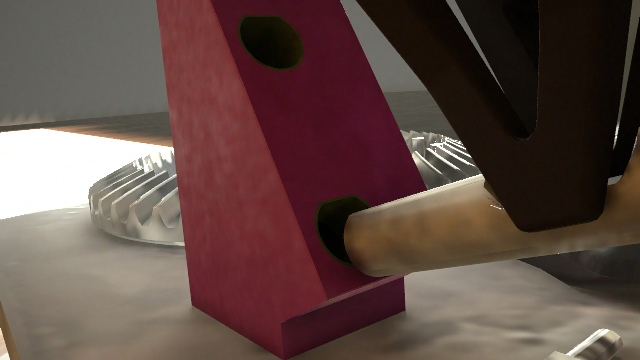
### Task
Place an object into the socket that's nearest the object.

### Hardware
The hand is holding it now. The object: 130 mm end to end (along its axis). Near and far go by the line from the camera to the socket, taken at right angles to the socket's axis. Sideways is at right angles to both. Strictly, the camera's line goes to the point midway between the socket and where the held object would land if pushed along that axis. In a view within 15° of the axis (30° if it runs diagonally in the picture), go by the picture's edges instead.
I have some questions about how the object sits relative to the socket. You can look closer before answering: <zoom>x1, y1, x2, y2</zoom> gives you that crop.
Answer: <zoom>270, 110, 520, 360</zoom>
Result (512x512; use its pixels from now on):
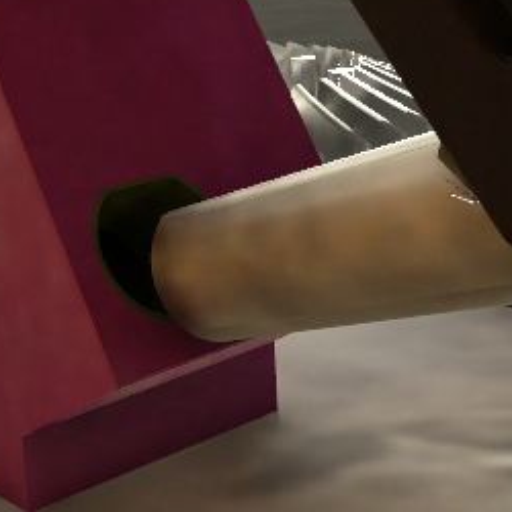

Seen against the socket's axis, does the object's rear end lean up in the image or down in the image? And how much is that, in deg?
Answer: 10° down

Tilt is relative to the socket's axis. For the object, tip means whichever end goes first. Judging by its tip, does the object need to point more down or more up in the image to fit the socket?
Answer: down

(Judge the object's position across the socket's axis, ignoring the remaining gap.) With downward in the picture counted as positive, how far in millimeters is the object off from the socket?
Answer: +5.9 mm

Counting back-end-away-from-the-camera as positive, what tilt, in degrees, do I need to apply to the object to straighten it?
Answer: 5 degrees
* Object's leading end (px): [207, 266]
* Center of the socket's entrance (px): [163, 242]
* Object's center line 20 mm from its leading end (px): [306, 244]
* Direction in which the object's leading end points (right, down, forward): [-0.51, 0.22, 0.83]
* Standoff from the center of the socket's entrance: 3.5 mm
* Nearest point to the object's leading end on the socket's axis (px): [177, 233]
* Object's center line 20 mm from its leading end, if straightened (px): [299, 212]
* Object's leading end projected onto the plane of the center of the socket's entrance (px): [193, 275]
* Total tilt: 11°
